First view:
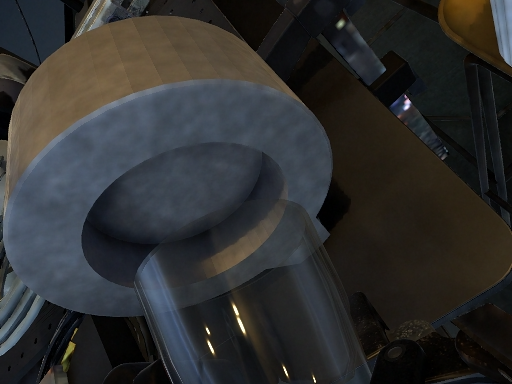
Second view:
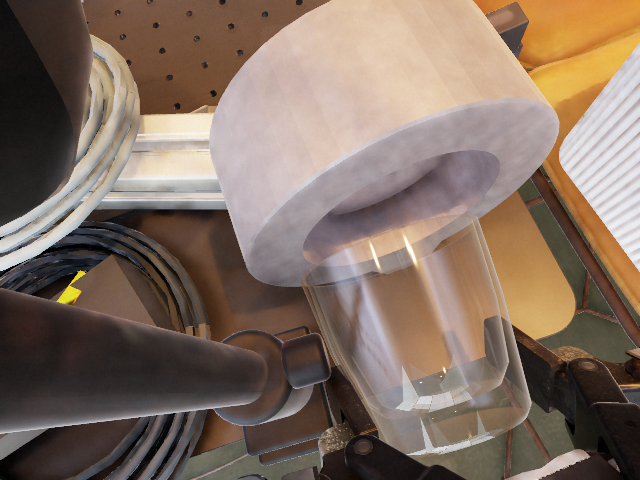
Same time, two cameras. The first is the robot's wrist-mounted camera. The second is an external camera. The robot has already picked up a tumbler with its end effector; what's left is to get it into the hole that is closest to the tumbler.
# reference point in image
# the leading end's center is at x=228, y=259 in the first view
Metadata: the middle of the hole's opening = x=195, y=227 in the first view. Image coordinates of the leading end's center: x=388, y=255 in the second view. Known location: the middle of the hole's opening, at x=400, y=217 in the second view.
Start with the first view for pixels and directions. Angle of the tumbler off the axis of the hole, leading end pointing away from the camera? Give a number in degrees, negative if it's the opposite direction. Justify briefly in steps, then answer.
If it were straight, the tumbler would be seen about 59° from end-on
It's seen about 65° from end-on
Its tail end leans 65 - 59 = 6° farther from the camera, so its leading end points closer to the camera
Answer: -6
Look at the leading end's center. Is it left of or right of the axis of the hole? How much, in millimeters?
right, 6.9 mm
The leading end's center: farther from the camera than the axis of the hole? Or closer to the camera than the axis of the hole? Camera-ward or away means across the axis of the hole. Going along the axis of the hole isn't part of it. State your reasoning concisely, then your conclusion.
The first view: leading end at x=228, y=259, hole at x=195, y=227
The second view: leading end at x=388, y=255, hole at x=400, y=217
Let g be the gap along the axis, d the offset away from the first view's camera, and s the offset to the right in the first view
s ≈ 6.9 mm
In the first view it looks 17.8 mm out along the axis: 0.79 g + 0.62 d - 0.02 s = 17.8
In the second view it looks -11.4 mm across the axis (right is positive): -0.73 d + 0.68 s = -11.4
Solving: g = 5.4 mm, d = 22.0 mm
Answer: farther
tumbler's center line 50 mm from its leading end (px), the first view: x=281, y=381
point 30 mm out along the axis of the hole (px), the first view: x=222, y=294
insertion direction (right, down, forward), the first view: [-0.40, -0.67, 0.63]
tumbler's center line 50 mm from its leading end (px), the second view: x=432, y=374
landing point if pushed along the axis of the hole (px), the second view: x=382, y=244
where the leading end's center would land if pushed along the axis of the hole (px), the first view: x=223, y=249
